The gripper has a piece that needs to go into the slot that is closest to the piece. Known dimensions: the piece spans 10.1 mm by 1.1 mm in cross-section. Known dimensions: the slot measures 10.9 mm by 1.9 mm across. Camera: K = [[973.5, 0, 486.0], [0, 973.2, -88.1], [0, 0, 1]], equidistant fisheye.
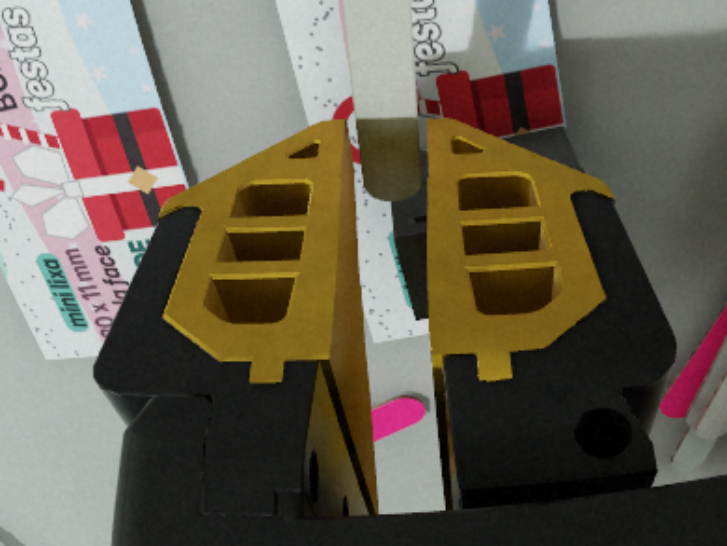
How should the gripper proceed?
Tilt the piece's rear end 6° left and 16° away from the camera, pivoting on its leading end. Roll it 2° counterclockwise, as seen from its rear end. Shift the piece 7.9 mm right. Then slide it straight in.
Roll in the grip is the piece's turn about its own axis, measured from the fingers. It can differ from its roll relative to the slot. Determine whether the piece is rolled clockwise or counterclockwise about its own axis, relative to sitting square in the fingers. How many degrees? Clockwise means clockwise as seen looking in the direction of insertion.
counterclockwise, 2°
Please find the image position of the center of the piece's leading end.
(394, 199)
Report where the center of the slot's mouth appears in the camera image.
(443, 214)
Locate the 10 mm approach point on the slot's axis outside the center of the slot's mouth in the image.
(433, 169)
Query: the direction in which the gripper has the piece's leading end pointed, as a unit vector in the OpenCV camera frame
[0.00, 0.84, 0.55]
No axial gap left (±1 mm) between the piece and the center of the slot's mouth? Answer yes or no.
no
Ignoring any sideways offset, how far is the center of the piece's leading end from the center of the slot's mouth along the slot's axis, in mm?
5.4 mm
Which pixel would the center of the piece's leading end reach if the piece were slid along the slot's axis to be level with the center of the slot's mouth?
(400, 223)
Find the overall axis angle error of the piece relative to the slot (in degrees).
17°
